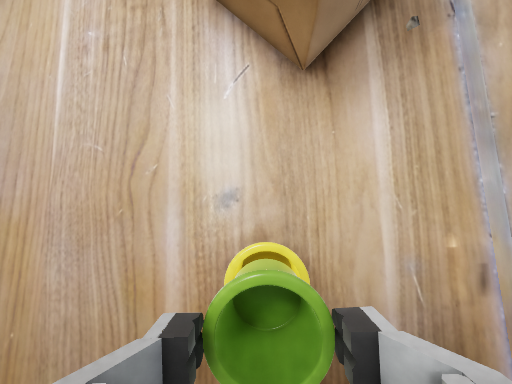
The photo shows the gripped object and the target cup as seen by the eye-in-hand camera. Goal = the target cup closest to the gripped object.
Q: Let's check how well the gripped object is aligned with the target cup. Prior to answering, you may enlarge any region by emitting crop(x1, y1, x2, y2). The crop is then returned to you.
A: crop(200, 220, 350, 370)
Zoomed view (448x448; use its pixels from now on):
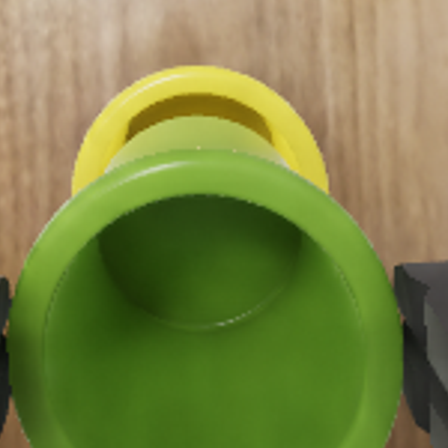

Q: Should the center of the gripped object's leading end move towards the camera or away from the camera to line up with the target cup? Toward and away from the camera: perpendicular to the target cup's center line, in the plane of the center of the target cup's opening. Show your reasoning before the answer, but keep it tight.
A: Leading end at (198, 221), target cup at (199, 201)
Gap along the axis ≈ 17.0 mm
Pushed straight in, it lands at (198, 190)
Its miss has a component of 10.4 px towards the camera
Scale that way ≈ 4.93 px/mm
Offset = 10.4 / 4.93 = 2.1 mm
So: Away

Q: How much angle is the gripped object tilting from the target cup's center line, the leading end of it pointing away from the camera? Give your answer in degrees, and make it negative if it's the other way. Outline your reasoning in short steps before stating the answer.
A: Leading end at (198, 221)
30 mm back along its center line: (202, 326)
If it were straight, that would be at (199, 305)
The difference has a component of 21.6 px away from the camera
At about 7.76 px/mm, that's 21.6 / 7.76 = 2.8 mm
Its rear end leans asin(2.8 / 30) = 5° that way, so its leading end points towards the camera
So: -5
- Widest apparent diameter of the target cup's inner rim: 221 px
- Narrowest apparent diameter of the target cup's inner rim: 208 px
